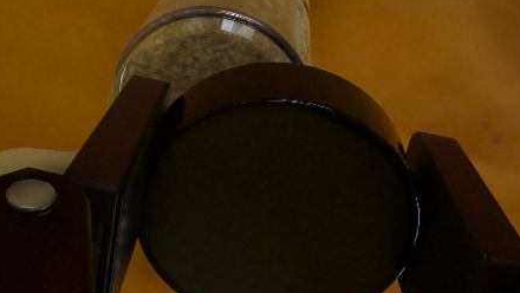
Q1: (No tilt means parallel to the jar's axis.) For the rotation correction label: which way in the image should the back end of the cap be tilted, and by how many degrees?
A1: Left, 3°
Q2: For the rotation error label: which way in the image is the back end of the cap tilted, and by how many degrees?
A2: Right, 3°
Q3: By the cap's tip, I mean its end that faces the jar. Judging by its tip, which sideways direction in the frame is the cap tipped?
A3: Left
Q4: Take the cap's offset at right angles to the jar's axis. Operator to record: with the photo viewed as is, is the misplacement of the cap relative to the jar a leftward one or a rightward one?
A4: Rightward
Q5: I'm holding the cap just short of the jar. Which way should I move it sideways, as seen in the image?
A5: Left.
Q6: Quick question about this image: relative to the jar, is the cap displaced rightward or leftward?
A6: It's displaced rightward.
